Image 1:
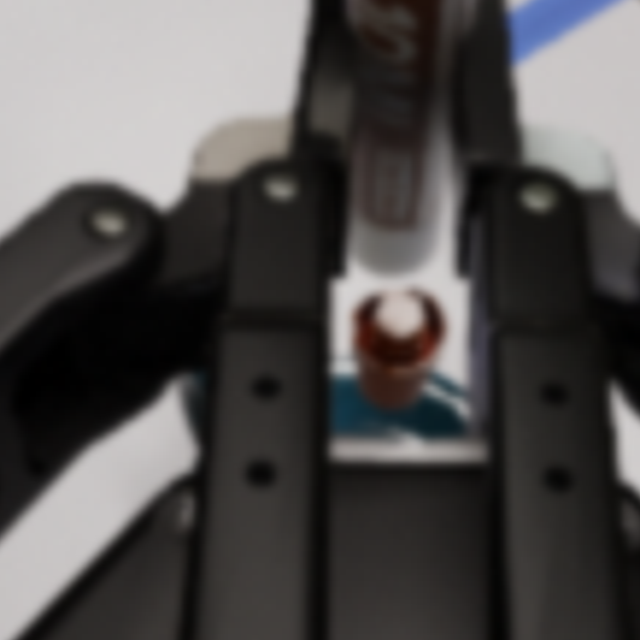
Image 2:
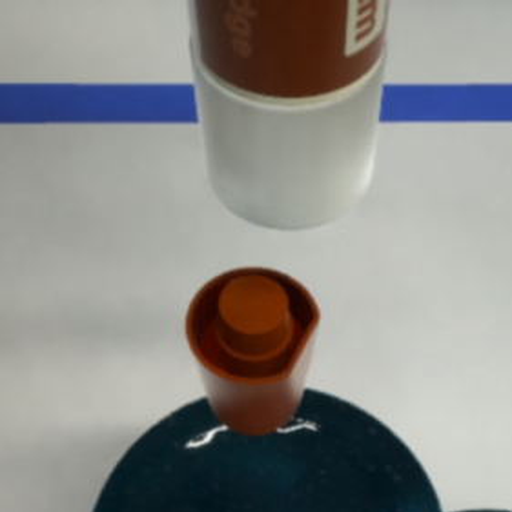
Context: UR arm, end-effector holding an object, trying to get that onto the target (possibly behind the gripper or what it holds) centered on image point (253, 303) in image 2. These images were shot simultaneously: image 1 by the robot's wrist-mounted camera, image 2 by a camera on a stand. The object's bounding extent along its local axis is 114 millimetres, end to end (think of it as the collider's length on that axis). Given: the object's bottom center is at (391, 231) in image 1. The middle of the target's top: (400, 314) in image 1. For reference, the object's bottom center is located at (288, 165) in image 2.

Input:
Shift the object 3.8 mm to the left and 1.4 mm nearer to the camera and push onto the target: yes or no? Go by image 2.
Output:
No. Swing the object's top 3° nearer to the camera, pivoting on its bottom. Then make that move, and push it straight on.
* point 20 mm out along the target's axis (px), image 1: (408, 261)
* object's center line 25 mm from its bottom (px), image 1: (397, 158)
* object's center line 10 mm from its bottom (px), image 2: (288, 93)
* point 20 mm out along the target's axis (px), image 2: (252, 210)
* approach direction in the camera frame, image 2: [-0.08, 0.43, 0.90]
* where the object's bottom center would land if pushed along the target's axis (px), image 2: (282, 295)
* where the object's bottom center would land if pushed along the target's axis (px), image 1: (383, 302)
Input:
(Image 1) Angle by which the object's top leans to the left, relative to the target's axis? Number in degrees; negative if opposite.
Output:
1
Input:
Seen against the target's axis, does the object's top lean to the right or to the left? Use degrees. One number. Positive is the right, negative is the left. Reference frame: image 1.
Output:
-1
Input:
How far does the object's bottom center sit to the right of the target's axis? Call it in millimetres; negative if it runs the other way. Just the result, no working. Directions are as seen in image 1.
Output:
-3.5
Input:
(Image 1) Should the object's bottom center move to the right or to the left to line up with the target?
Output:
right
